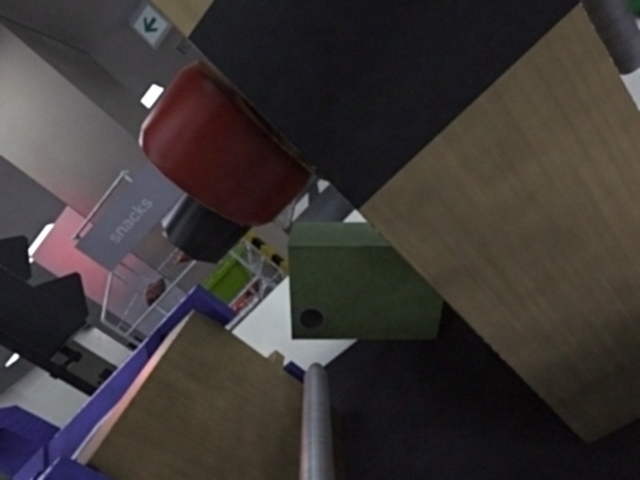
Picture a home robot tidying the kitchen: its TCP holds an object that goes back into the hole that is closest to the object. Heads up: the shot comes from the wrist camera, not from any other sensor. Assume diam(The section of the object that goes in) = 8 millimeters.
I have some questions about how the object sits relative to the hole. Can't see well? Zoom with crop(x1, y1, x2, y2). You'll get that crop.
crop(220, 240, 440, 460)
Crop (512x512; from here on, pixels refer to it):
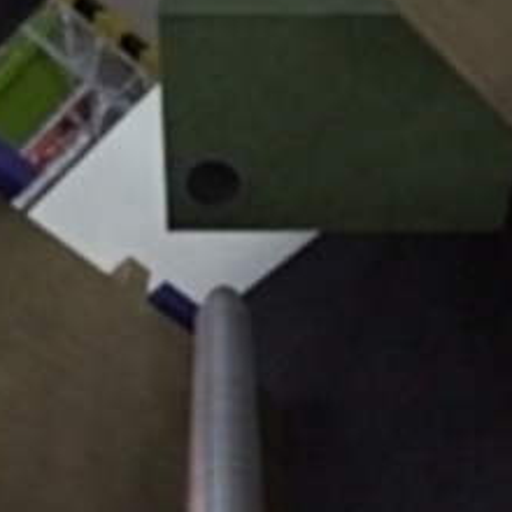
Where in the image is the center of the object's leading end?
[223, 298]
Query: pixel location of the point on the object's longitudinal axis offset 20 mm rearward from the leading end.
[224, 404]
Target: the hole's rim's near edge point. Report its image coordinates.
[213, 159]
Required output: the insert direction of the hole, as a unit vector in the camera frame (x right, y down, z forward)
[-0.01, -0.35, 0.94]
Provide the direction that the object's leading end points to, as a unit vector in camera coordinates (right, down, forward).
[-0.02, -0.21, 0.98]
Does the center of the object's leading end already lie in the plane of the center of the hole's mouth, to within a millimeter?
No
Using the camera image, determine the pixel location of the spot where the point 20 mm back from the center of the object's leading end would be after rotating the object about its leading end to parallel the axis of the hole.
[222, 423]
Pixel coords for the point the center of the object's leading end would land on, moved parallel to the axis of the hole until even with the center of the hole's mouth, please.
[224, 211]
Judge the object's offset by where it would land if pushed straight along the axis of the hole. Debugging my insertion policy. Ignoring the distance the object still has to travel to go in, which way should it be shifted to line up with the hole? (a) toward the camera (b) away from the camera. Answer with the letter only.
a
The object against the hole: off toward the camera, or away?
away
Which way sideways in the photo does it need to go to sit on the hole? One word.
left
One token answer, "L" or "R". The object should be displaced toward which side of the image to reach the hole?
L
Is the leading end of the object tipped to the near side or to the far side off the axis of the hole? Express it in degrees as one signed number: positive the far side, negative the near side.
8.8
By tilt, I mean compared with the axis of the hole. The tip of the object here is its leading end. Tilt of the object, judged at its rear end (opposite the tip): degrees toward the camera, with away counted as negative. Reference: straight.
8.8°
